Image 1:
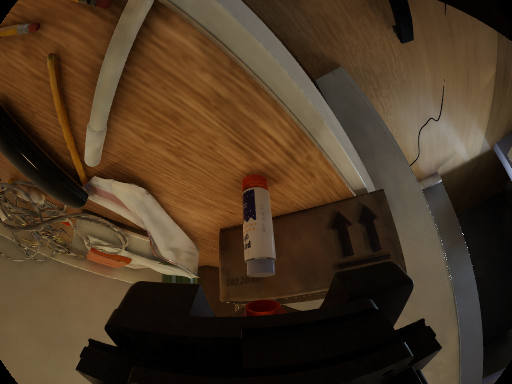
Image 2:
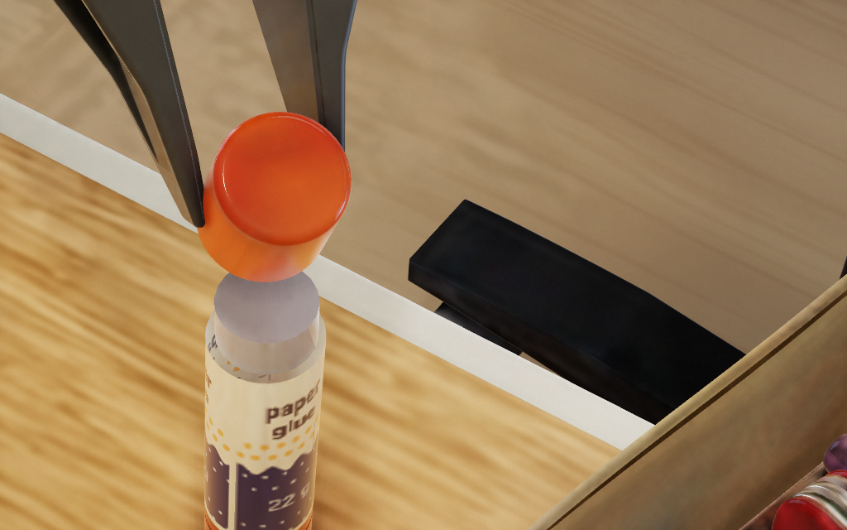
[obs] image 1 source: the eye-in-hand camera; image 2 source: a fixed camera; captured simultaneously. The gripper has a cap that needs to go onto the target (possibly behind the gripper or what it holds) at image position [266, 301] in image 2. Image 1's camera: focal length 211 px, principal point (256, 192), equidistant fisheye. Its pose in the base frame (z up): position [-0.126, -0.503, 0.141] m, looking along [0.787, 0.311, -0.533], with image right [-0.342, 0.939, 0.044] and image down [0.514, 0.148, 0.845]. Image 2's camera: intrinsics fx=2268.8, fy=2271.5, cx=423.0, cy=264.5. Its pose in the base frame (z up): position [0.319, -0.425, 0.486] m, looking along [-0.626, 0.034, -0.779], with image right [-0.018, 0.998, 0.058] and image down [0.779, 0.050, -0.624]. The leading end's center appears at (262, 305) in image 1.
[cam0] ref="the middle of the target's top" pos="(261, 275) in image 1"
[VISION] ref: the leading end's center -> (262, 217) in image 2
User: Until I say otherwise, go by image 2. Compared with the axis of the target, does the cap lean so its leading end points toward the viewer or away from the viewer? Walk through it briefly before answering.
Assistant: Leading end at (262, 217)
20 mm back along its center line: (275, 187)
If it were straight, that would be at (263, 150)
The difference has a component of 30.8 px toward the viewer
At about 3.94 px/mm, that's 30.8 / 3.94 = 7.8 mm
Its tail end leans asin(7.8 / 20) = 23° that way, so its leading end points away from the viewer
Final answer: away
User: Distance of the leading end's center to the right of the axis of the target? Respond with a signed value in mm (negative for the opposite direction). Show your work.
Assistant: Leading end at (262, 217), target at (266, 301)
Gap along the axis ≈ 24.8 mm
Pushed straight on, it lands at (262, 293)
Its miss has a component of 4.4 px to the left
Scale that way ≈ 4.83 px/mm
Offset = 4.4 / 4.83 = 0.9 mm
Final answer: -0.9
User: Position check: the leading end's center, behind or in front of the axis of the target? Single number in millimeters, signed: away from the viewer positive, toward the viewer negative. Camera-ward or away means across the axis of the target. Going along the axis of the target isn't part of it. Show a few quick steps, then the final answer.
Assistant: Image 2: leading end at (262, 217), target at (266, 301)
Image 1: leading end at (262, 305), target at (261, 275)
Let g be the gap along the axis, d the offset away from image 2's camera, and s the offset to the right in image 2
s ≈ -0.9 mm
In image 2 it looks 16.7 mm out along the axis: 0.61 g + 0.79 d = 16.7
In image 1 it looks 24.1 mm out along the axis: 0.99 g - 0.16 d + 0.05 s = 24.1
Solving: g = 24.7 mm, d = 2.1 mm
Final answer: 2.1
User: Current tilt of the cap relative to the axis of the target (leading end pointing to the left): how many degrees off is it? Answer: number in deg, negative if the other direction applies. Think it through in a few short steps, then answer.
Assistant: Leading end at (262, 217)
20 mm back along its center line: (275, 187)
If it were straight, that would be at (263, 150)
The difference has a component of 13.0 px to the right
At about 5.23 px/mm, that's 13.0 / 5.23 = 2.5 mm
Its tail end leans asin(2.5 / 20) = 7° that way, so its leading end points to the left
Final answer: 7
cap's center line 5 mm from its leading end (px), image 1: (263, 311)
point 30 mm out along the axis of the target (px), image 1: (263, 312)
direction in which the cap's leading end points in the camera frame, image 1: [-0.05, -0.99, 0.14]
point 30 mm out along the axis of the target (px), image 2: (267, 208)
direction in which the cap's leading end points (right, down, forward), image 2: [-0.19, 0.26, 0.95]
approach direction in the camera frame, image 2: [-0.06, 0.62, 0.78]
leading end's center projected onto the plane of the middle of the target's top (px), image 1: (261, 274)
